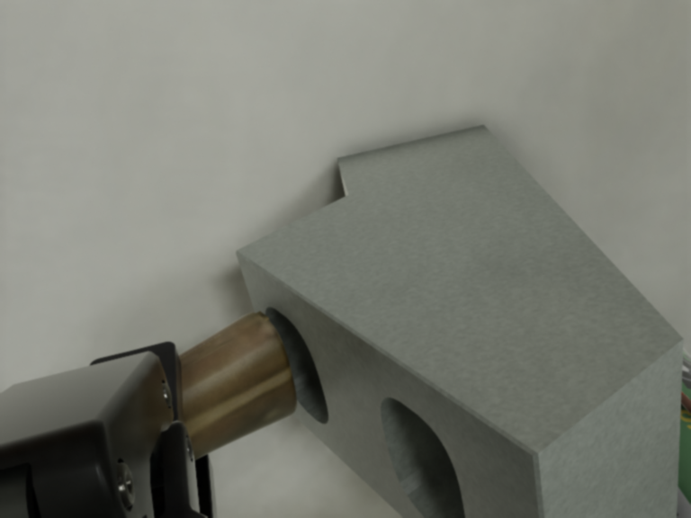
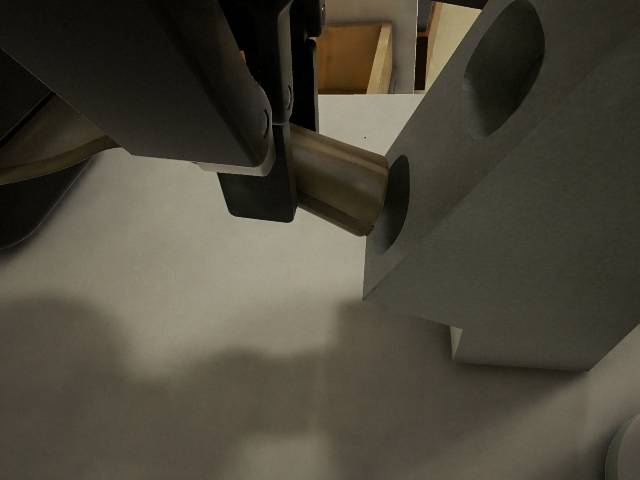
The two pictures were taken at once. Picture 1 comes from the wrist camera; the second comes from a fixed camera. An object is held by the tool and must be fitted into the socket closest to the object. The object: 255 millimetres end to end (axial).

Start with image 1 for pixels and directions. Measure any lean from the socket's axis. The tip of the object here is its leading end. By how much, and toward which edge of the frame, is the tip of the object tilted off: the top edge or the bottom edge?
3° toward the bottom edge

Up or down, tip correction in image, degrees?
Up 3°

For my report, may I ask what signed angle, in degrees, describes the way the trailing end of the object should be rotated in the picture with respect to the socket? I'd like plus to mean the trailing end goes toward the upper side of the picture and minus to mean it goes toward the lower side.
-3°

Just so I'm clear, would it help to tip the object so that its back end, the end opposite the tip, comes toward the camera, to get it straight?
No

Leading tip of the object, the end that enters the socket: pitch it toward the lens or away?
Toward the lens

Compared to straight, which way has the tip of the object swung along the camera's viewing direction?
Away from the camera

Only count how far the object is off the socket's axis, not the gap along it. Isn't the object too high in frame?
Yes

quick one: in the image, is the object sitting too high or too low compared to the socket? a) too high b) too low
a
